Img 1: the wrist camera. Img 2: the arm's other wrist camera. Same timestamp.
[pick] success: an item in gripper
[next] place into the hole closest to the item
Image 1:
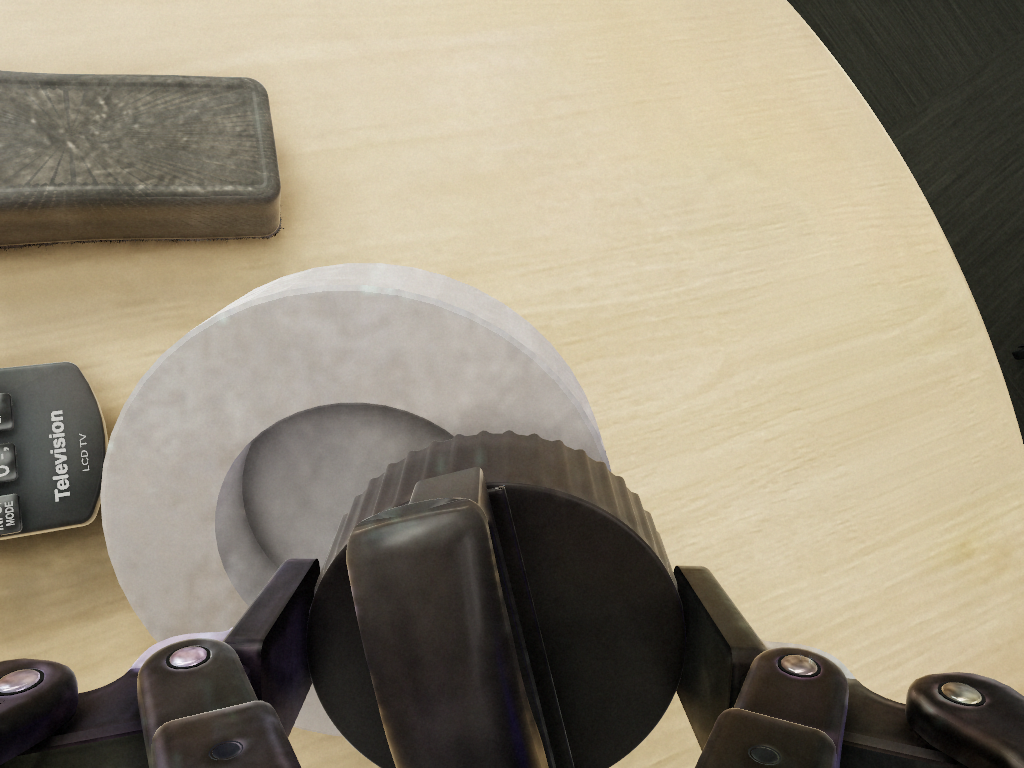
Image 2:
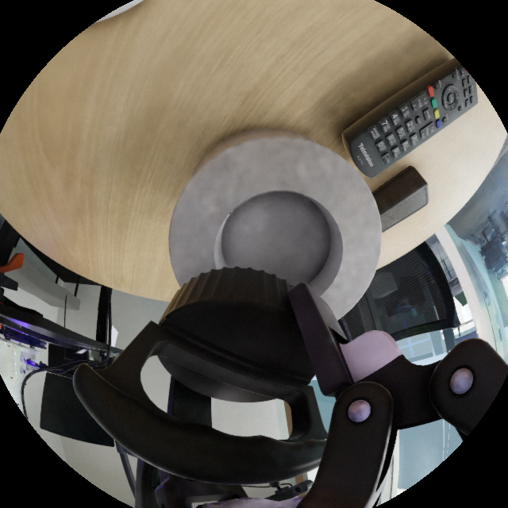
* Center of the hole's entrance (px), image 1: (362, 538)
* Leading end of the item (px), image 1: (497, 585)
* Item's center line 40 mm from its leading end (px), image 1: (497, 738)
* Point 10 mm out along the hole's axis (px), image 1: (354, 562)
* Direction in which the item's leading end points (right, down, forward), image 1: [-0.02, -0.33, 0.94]
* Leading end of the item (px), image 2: (240, 331)
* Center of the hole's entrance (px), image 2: (280, 258)
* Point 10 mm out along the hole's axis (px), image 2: (282, 266)
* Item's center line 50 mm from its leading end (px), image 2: (228, 437)
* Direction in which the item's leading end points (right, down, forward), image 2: [0.02, -0.37, 0.93]
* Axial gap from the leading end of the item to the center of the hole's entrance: 26.5 mm
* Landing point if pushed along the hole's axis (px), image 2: (244, 300)
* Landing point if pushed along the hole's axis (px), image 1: (498, 519)
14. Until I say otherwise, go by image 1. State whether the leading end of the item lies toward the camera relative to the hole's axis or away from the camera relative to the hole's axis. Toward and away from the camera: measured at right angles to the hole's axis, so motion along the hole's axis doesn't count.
Toward
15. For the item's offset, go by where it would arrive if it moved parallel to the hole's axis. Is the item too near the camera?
Yes
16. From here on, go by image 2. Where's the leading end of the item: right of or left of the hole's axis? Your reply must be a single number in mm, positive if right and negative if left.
-20.4
